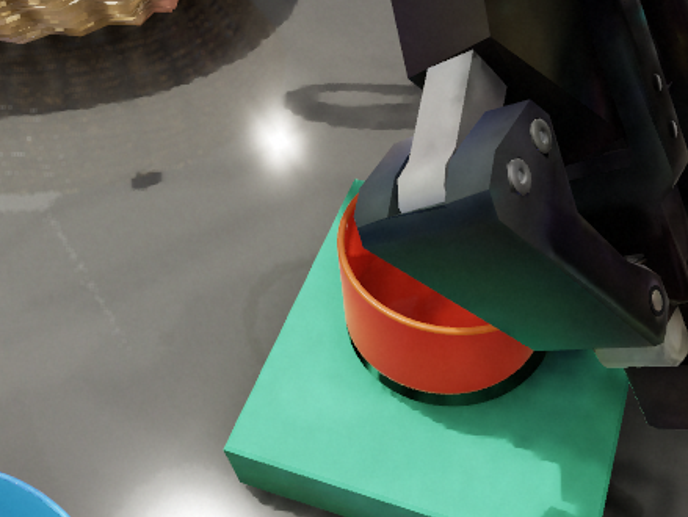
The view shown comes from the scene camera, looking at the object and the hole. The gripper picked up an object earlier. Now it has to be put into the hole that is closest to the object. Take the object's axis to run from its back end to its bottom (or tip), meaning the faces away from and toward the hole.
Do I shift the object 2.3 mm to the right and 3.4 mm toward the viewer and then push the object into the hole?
Not yet. That move goes the wrong way. Tilt the object's back end 3 degrees to the left and 4 degrees toward the viewer, pivoting on its bottom. Move the object 2.3 mm to the right and 3.4 mm away from the viewer. Then push it straight in.
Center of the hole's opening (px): (448, 312)
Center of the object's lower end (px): (441, 313)
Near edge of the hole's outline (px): (443, 406)
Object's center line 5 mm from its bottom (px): (442, 303)
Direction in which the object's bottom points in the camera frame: [-0.02, 0.58, 0.81]
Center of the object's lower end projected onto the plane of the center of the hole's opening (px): (440, 321)
